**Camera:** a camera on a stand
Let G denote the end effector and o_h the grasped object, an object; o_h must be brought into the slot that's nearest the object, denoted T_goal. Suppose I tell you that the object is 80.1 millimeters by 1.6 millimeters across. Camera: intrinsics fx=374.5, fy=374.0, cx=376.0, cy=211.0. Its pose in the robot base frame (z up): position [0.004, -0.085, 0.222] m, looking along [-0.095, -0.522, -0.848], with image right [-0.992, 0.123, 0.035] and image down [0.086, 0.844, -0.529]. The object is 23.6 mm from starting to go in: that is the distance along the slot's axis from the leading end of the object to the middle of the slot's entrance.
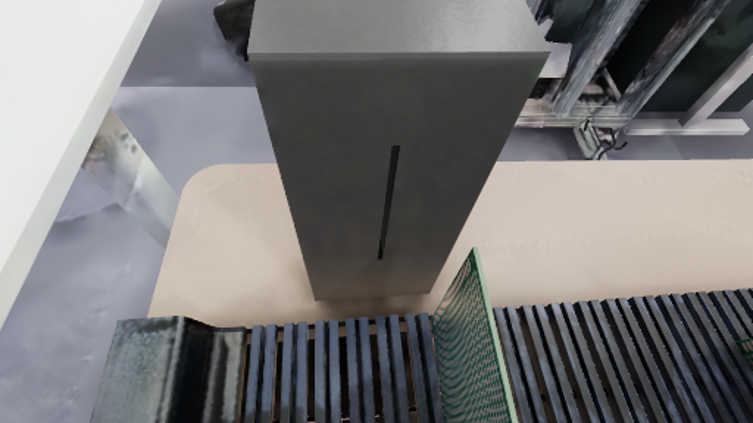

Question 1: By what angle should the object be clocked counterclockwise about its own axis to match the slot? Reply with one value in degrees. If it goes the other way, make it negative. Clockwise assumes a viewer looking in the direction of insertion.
0

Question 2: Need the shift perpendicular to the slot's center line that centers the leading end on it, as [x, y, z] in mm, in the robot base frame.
[25.3, -1.1, 23.2]

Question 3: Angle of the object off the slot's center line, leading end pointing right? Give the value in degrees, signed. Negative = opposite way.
+1

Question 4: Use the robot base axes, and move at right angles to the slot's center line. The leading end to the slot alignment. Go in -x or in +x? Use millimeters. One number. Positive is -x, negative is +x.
-25.3

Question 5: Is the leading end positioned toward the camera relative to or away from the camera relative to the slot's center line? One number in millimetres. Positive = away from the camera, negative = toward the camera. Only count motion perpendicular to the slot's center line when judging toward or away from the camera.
+27.7

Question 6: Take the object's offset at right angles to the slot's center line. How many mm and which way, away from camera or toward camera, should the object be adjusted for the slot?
27.7 mm toward the camera.

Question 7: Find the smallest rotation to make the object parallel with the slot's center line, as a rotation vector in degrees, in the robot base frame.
[0, 0, 1]

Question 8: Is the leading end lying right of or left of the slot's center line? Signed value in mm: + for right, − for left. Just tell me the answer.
+20.4

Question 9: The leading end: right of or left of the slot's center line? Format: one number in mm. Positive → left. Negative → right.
-20.4

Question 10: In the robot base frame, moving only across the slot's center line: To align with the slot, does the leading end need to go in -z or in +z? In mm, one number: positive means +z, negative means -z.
+23.2

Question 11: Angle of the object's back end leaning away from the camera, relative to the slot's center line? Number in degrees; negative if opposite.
-1

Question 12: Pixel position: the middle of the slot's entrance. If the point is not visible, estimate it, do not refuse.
(386, 215)

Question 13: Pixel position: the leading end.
(449, 290)

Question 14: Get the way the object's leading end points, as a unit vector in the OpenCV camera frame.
[-0.06, -0.84, 0.53]

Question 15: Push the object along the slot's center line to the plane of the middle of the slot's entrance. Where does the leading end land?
(439, 239)
